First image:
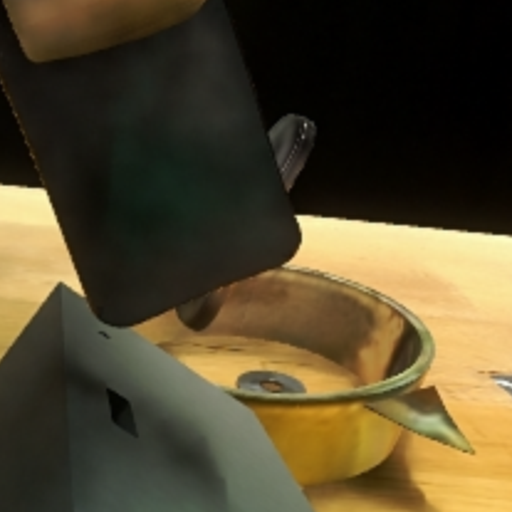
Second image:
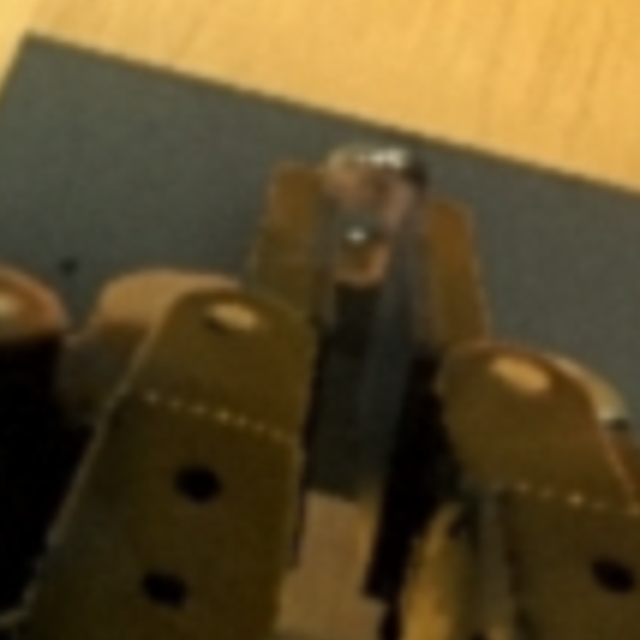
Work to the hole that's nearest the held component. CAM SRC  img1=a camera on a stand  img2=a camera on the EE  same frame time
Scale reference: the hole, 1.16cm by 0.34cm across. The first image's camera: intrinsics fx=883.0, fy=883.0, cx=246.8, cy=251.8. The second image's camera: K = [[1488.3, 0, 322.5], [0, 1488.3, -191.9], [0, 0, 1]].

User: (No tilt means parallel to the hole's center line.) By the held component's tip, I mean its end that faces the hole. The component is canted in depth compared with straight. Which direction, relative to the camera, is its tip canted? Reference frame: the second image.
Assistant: Away from the camera
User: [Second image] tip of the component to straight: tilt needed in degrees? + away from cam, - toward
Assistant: -7°
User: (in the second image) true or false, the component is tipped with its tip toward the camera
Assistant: false
